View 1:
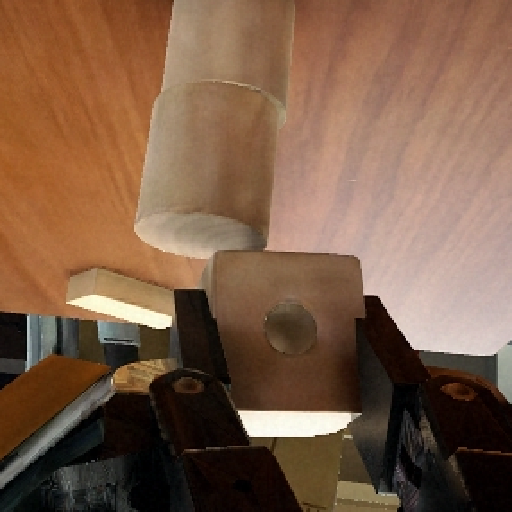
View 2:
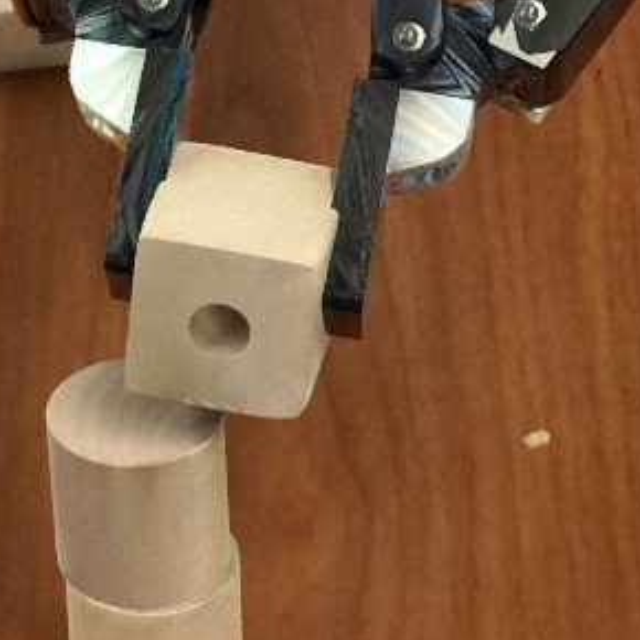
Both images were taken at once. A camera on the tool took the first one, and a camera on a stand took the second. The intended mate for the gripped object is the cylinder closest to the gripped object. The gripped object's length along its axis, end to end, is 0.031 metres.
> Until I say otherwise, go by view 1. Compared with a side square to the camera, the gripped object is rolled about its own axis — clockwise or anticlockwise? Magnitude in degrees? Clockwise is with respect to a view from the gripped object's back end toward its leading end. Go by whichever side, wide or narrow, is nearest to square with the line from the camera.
Clockwise, 13 deg

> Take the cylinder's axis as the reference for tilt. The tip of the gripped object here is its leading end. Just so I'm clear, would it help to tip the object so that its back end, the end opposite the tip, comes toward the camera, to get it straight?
No

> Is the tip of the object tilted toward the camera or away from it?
away

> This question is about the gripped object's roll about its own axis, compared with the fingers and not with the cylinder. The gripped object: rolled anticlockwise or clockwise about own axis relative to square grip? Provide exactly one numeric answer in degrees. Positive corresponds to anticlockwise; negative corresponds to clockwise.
-3

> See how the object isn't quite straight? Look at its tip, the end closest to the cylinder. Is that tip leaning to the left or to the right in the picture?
Left

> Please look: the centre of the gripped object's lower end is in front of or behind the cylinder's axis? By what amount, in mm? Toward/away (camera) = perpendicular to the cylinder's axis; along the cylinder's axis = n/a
In front, 3.7 mm

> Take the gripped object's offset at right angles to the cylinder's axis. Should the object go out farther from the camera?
Yes
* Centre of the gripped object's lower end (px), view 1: (270, 274)
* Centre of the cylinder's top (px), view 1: (200, 238)
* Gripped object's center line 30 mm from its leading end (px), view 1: (275, 423)
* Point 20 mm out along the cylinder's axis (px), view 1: (190, 329)
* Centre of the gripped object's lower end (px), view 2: (229, 359)
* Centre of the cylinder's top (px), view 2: (134, 410)
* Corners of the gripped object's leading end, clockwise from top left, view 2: (160, 293), (335, 326), (301, 428), (121, 394)
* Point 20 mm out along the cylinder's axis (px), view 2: (129, 311)
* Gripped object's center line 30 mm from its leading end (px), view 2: (245, 204)
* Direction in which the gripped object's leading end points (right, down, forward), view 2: [-0.05, 0.81, 0.59]
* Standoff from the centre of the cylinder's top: 7.7 mm
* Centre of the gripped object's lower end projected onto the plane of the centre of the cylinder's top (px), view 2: (230, 397)
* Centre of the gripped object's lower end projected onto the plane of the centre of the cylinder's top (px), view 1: (273, 239)

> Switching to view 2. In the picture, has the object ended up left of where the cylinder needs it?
No

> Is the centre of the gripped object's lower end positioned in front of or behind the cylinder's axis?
Behind
